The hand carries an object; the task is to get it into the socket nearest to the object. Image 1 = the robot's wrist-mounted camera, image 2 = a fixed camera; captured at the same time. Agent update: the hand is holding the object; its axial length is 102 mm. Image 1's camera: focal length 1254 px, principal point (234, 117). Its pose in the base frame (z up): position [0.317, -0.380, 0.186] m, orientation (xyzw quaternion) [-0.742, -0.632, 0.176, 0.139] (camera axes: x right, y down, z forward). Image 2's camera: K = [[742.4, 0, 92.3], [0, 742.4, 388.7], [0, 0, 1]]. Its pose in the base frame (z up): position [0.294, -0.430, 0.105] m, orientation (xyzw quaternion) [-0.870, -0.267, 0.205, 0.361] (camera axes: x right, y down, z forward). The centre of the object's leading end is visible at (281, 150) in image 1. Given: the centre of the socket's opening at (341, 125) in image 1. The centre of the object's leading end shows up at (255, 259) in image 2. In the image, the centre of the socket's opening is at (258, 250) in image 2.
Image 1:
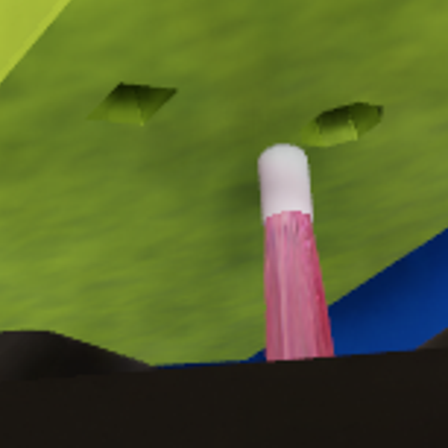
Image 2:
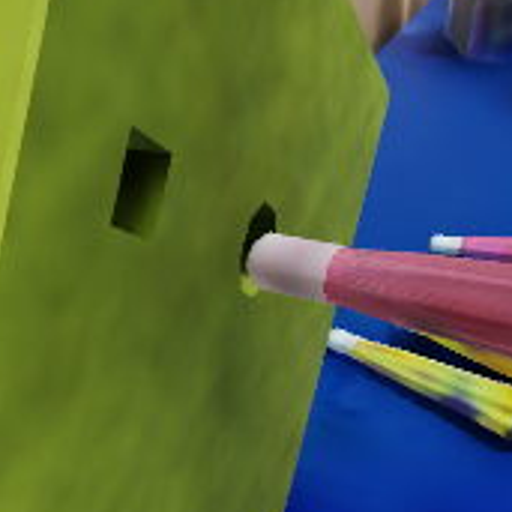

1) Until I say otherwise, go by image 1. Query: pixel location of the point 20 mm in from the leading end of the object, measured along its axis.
(297, 332)
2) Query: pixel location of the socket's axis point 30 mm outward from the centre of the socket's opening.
(431, 392)
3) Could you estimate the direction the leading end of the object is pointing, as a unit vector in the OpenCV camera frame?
[-0.06, -0.85, 0.52]
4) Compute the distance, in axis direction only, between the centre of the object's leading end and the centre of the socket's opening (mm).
2.7 mm
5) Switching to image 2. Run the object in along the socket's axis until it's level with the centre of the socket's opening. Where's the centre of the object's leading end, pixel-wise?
(228, 254)
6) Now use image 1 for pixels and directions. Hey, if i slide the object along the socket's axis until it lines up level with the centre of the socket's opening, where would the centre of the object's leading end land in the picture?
(274, 128)
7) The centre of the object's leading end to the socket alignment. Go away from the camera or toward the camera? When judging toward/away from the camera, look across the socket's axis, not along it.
away
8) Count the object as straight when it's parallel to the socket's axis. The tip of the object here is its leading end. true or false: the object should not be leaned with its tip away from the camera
true
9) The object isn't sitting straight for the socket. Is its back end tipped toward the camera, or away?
Toward
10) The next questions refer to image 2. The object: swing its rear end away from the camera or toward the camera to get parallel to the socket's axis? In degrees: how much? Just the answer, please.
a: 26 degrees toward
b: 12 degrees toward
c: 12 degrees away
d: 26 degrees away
c
